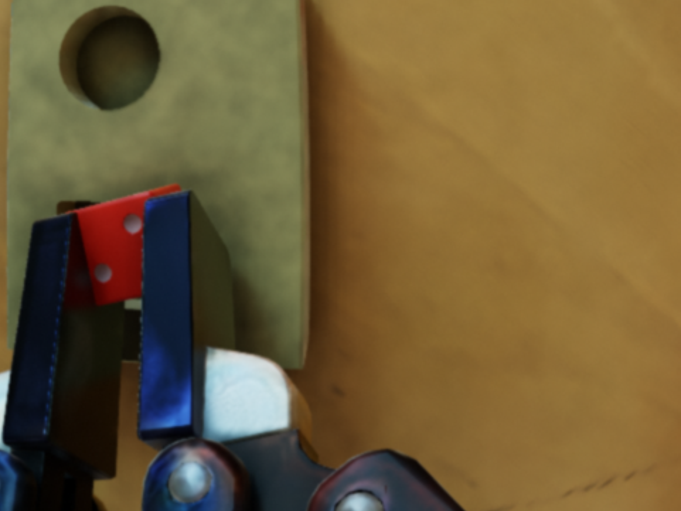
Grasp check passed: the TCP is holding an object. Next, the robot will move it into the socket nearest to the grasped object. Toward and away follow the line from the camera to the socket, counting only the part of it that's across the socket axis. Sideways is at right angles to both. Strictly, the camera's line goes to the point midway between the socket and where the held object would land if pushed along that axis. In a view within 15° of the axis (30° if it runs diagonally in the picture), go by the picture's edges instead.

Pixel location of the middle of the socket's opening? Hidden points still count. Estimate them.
(106, 255)
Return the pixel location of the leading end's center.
(150, 236)
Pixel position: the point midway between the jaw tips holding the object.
(135, 238)
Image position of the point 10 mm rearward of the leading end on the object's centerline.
(130, 245)
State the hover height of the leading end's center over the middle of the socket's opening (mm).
2.1 mm
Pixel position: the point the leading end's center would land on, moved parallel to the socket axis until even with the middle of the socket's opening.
(153, 235)
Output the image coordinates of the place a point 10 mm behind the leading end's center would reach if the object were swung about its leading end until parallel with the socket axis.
(134, 242)
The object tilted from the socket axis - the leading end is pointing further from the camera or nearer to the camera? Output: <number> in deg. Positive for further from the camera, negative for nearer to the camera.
-4.5
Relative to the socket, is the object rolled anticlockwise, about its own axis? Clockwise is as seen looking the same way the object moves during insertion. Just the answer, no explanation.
yes
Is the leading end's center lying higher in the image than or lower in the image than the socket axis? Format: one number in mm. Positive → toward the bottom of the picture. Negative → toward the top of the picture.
-0.4
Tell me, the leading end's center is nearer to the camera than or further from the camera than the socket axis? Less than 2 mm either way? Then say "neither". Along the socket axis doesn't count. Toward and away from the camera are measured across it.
nearer
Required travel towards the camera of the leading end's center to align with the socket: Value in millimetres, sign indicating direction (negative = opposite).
-9.2
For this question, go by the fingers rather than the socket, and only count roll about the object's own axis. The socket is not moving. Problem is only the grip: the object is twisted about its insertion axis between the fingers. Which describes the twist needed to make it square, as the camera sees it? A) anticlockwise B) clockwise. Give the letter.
B
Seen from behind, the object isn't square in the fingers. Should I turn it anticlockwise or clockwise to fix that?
clockwise
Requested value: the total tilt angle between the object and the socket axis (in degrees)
4.8°
